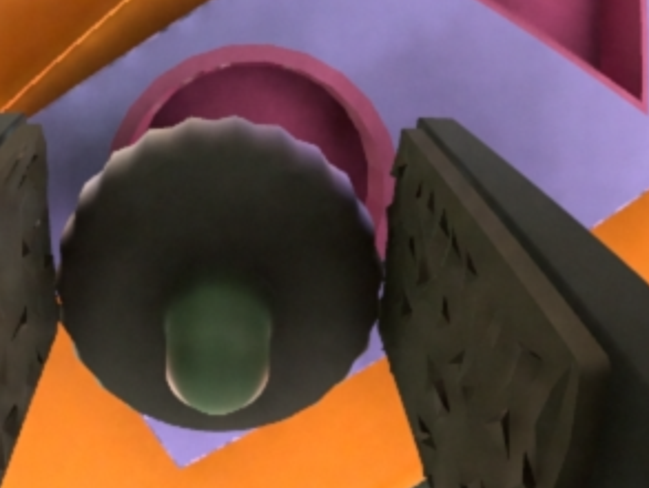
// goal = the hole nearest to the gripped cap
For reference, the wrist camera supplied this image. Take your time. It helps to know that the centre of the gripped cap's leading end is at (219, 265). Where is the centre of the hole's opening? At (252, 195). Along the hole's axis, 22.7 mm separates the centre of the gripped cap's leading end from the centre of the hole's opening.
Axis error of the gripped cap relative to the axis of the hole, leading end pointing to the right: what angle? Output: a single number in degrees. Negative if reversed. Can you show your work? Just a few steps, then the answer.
Leading end at (219, 265)
20 mm back along its center line: (217, 359)
If it were straight, that would be at (212, 320)
The difference has a component of 5.3 px to the right
At about 11.05 px/mm, that's 5.3 / 11.05 = 0.5 mm
Its back end leans asin(0.5 / 20) = 1° that way, so its leading end points to the left
Final answer: -1
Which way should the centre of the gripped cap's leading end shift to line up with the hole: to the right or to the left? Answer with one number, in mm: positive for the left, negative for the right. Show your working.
Leading end at (219, 265), hole at (252, 195)
Gap along the axis ≈ 22.7 mm
Pushed straight in, it lands at (225, 226)
Its miss has a component of 27.3 px to the left
Scale that way ≈ 6.96 px/mm
Offset = 27.3 / 6.96 = 3.9 mm
Final answer: -3.9
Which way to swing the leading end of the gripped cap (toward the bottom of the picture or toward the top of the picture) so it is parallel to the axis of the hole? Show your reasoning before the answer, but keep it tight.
Leading end at (219, 265)
20 mm back along its center line: (217, 359)
If it were straight, that would be at (212, 320)
The difference has a component of 40.7 px toward the bottom of the picture
At about 10.38 px/mm, that's 40.7 / 10.38 = 3.9 mm
Its back end leans asin(3.9 / 20) = 11° that way, so its leading end points toward the top of the picture
Final answer: down
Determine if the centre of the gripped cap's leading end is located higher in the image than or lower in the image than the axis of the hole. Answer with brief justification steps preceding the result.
Leading end at (219, 265), hole at (252, 195)
Gap along the axis ≈ 22.7 mm
Pushed straight in, it lands at (225, 226)
Its miss has a component of 31.8 px toward the bottom of the picture
Scale that way ≈ 6.86 px/mm
Offset = 31.8 / 6.86 = 4.6 mm
Final answer: lower
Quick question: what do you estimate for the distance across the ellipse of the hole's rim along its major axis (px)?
265 px
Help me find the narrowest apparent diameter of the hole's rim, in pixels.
260 px
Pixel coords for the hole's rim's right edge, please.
(384, 196)
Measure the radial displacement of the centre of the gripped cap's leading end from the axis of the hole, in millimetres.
6.1 mm
